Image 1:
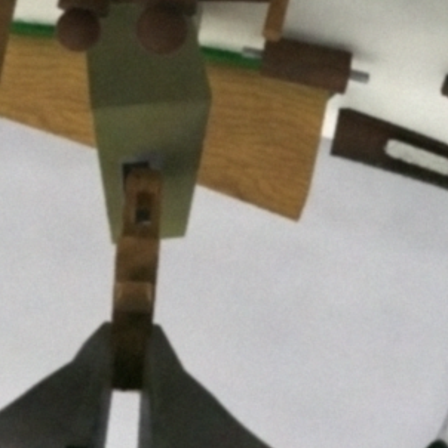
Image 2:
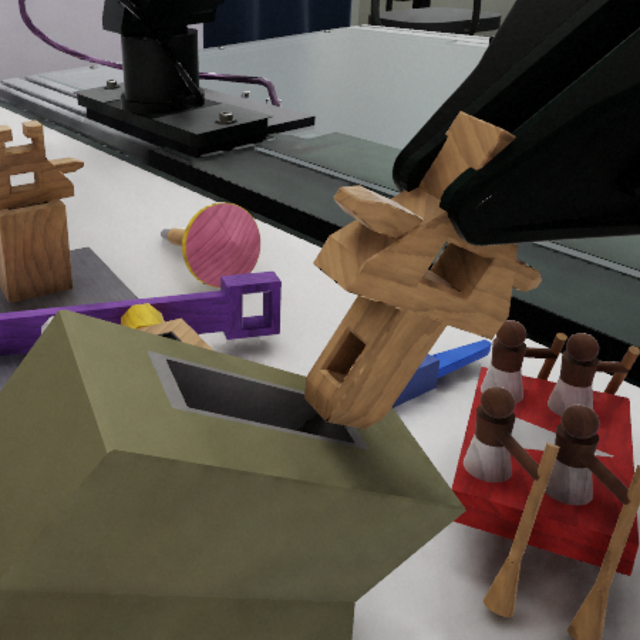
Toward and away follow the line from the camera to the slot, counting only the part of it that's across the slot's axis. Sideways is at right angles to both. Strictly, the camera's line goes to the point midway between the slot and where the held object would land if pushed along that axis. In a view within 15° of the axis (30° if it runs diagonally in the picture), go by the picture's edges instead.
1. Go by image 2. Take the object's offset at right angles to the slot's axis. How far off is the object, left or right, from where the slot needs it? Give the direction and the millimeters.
10.1 mm right

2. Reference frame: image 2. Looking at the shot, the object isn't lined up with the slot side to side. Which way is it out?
Right

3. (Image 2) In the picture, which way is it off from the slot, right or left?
right

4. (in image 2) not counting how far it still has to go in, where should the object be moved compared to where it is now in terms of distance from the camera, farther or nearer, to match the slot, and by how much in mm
nearer, 13.5 mm

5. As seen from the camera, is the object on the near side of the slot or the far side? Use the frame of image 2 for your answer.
far

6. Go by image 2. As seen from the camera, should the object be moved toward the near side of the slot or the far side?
near

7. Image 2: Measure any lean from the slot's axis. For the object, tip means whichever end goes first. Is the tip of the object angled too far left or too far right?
Too far right

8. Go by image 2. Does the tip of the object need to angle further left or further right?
Further left

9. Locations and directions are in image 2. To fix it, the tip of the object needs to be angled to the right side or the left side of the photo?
It needs to be angled to the left side.

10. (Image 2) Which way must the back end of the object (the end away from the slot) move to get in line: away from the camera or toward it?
Toward it

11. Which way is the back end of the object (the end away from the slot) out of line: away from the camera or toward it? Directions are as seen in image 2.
Away from the camera
